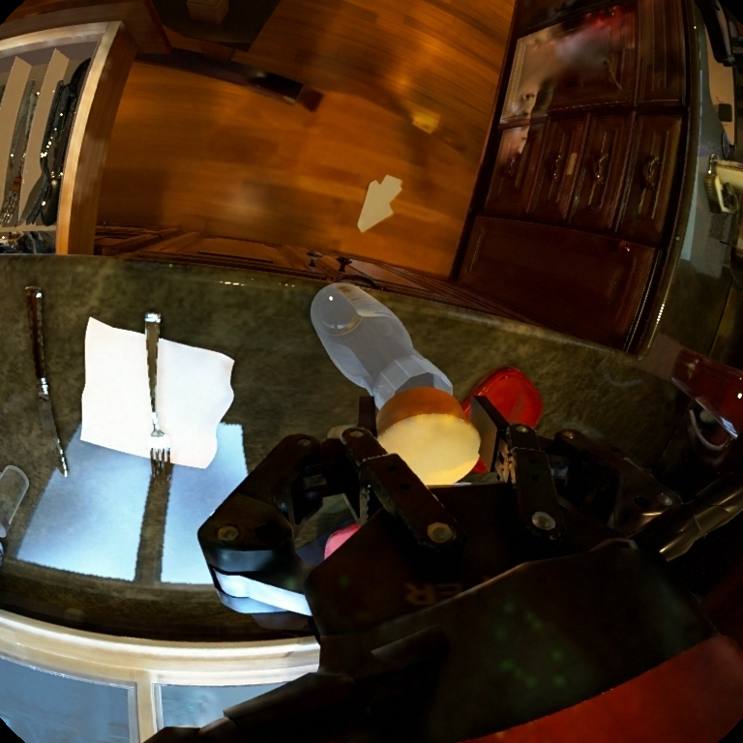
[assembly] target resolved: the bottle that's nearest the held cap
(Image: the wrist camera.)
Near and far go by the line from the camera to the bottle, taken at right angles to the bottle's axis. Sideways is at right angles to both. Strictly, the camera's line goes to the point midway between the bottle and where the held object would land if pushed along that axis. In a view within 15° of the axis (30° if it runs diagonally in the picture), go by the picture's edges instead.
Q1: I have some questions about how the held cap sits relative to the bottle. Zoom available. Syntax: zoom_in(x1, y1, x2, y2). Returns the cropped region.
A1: zoom_in(320, 330, 490, 500)
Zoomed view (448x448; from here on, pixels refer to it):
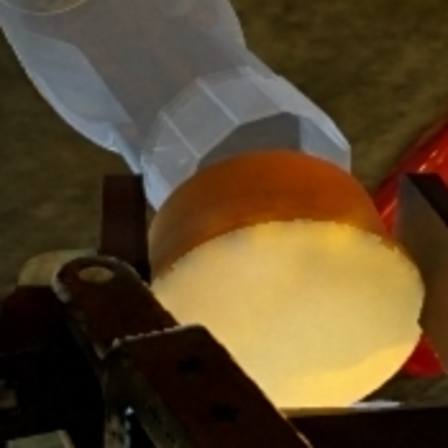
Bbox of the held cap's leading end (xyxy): [146, 150, 378, 327]
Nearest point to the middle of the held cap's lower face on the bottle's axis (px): [300, 230]
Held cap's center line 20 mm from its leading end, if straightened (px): [313, 306]
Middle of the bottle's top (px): [267, 194]

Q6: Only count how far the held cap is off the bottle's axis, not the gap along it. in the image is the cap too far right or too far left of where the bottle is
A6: too far left

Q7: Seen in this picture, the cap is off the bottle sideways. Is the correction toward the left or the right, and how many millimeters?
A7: Toward the right, 7.2 mm
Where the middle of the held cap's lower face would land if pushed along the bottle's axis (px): [233, 208]
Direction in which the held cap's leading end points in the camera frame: [-0.02, -0.53, 0.85]
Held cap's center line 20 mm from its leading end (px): [278, 320]
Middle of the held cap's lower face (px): [264, 246]
